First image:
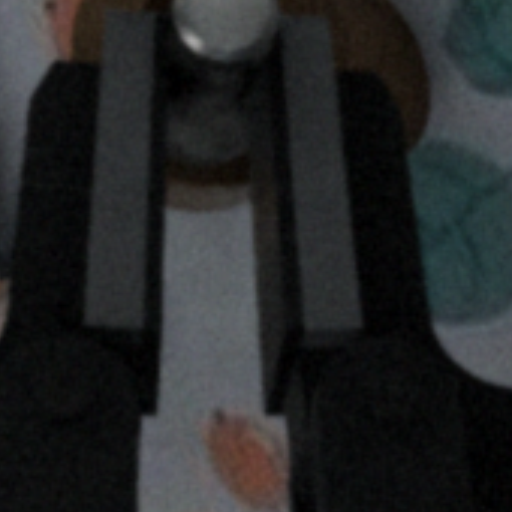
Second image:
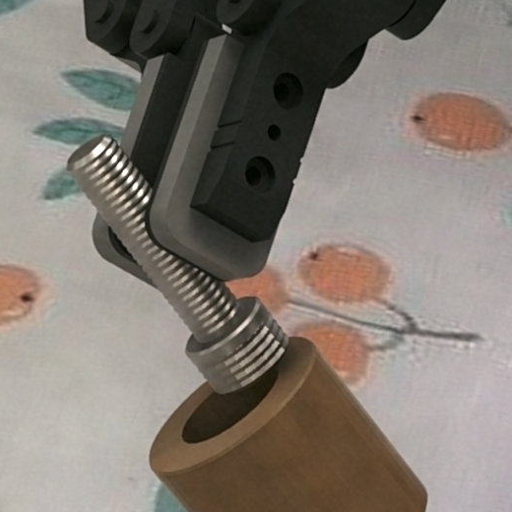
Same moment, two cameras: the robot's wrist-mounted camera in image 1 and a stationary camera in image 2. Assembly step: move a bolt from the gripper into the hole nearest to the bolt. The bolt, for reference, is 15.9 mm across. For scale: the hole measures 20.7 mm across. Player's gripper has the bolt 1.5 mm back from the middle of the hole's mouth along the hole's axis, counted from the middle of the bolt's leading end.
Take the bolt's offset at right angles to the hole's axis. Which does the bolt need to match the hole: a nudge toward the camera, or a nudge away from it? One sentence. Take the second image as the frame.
It needs a nudge toward the camera.
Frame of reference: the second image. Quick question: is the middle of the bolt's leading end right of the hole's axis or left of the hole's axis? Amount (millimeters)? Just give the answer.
7.1 mm right
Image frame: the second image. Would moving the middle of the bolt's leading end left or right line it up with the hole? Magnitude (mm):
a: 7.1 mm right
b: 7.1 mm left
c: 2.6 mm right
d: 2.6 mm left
b
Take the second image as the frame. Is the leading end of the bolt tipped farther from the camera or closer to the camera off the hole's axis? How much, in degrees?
1 degree farther
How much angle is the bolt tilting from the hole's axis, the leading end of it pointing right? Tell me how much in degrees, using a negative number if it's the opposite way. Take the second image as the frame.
-1
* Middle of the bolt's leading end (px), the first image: [201, 104]
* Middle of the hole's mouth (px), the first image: [211, 49]
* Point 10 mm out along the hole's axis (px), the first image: [217, 31]
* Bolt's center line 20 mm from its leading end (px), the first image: [209, 73]
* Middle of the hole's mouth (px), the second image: [229, 403]
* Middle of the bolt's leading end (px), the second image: [253, 367]
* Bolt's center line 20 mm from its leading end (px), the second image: [187, 280]
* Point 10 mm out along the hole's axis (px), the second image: [195, 360]
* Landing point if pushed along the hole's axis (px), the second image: [258, 373]
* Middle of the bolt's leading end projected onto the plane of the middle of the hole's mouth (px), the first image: [200, 106]
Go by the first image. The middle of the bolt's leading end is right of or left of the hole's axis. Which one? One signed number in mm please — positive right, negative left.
-1.2
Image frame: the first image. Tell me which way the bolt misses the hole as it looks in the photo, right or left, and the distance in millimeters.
Left, 1.2 millimeters
